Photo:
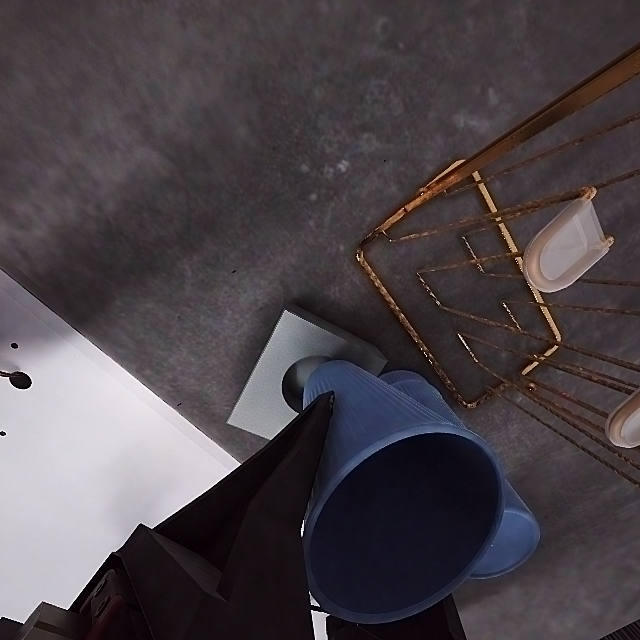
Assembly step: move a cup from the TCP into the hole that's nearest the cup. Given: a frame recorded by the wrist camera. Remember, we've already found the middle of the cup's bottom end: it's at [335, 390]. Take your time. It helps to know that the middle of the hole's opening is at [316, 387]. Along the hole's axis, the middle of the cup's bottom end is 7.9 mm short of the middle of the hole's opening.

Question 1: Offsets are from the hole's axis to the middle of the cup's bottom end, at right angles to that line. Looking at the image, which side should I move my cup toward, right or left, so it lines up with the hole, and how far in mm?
Left, 16.2 mm
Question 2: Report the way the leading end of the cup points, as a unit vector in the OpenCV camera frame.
[-0.20, -0.15, 0.97]
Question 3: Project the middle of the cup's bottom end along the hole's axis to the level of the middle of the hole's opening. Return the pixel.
[334, 385]
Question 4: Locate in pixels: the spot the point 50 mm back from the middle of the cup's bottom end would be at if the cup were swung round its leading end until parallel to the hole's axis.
[345, 434]
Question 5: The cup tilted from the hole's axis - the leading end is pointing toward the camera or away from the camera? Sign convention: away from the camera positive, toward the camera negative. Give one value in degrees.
3.5
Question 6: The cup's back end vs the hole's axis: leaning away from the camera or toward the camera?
toward
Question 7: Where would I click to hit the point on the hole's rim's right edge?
[350, 382]
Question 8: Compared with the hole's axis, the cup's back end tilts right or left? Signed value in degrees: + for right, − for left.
9.1
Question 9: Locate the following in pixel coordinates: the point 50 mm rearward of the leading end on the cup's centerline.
[357, 428]
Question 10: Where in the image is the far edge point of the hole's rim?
[321, 416]
